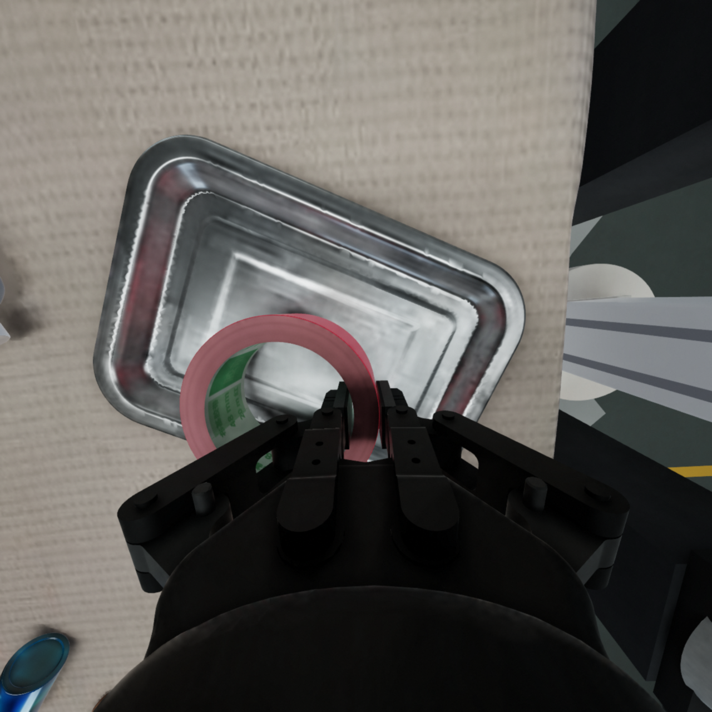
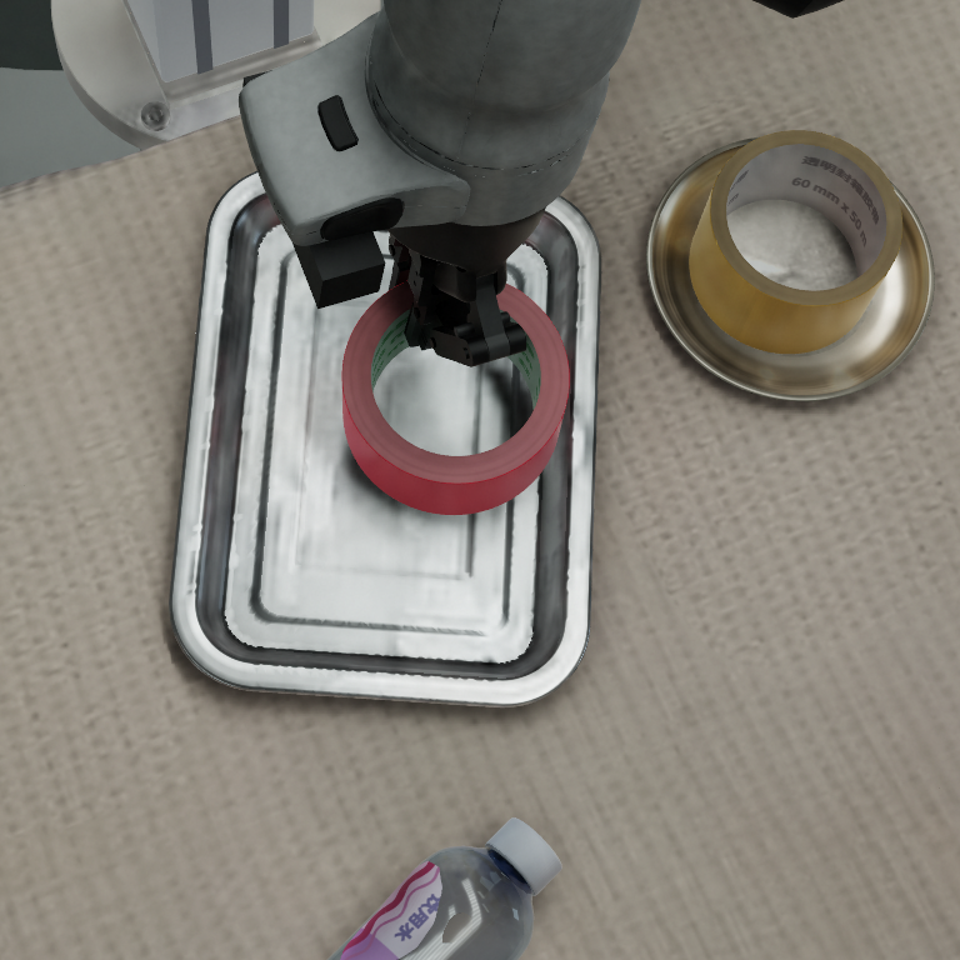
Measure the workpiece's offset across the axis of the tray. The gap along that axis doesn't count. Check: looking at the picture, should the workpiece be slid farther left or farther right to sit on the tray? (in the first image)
Farther right
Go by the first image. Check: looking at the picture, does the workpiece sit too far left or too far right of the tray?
Too far left
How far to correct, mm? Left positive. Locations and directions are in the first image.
-3 mm
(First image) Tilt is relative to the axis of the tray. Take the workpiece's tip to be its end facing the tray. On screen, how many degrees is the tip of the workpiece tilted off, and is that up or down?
2°, down
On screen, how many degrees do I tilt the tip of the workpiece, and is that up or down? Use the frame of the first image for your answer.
2°, up
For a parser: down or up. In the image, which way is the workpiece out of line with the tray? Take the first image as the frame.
down
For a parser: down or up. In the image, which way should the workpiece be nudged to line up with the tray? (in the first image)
up
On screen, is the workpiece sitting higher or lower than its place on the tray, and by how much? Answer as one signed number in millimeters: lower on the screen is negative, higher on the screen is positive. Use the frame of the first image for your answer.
-27 mm
